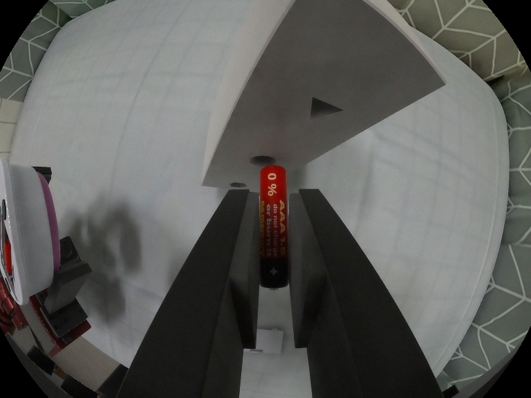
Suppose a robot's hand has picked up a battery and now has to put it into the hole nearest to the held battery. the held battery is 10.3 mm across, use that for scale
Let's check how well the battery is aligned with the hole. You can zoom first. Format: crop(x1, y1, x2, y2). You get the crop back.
crop(210, 140, 370, 300)
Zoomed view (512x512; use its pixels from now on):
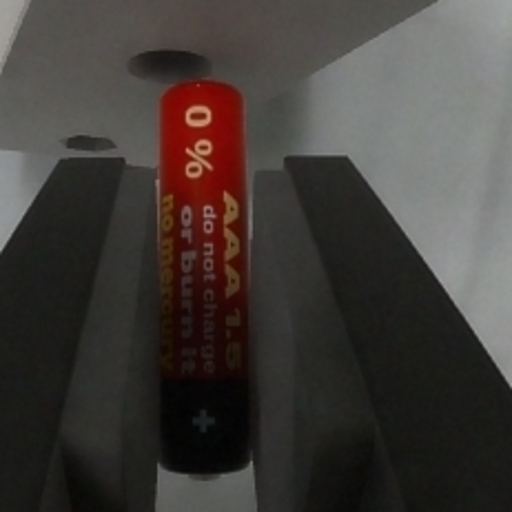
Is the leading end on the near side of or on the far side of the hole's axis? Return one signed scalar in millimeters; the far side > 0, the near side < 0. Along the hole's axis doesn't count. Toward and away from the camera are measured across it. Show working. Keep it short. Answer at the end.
Leading end at (201, 93), hole at (169, 67)
Gap along the axis ≈ 3.3 mm
Pushed straight in, it lands at (202, 68)
Its miss has a component of 0.2 px to the near side
Scale that way ≈ 3.14 px/mm
Offset = 0.2 / 3.14 = 0.1 mm
Answer: -0.1
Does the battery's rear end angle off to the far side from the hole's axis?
no
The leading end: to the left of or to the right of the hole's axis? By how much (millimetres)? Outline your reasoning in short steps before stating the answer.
Leading end at (201, 93), hole at (169, 67)
Gap along the axis ≈ 3.3 mm
Pushed straight in, it lands at (202, 68)
Its miss has a component of 32.3 px right
Scale that way ≈ 8.17 px/mm
Offset = 32.3 / 8.17 = 4.0 mm
Answer: right, 4.0 mm
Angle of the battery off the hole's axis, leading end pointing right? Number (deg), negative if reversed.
-1
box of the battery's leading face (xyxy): [159, 74, 244, 110]
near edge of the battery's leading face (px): (203, 74)
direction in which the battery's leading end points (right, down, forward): [0.00, -0.96, 0.28]
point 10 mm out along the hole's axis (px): (167, 146)
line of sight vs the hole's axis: 67°
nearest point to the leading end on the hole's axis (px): (169, 93)
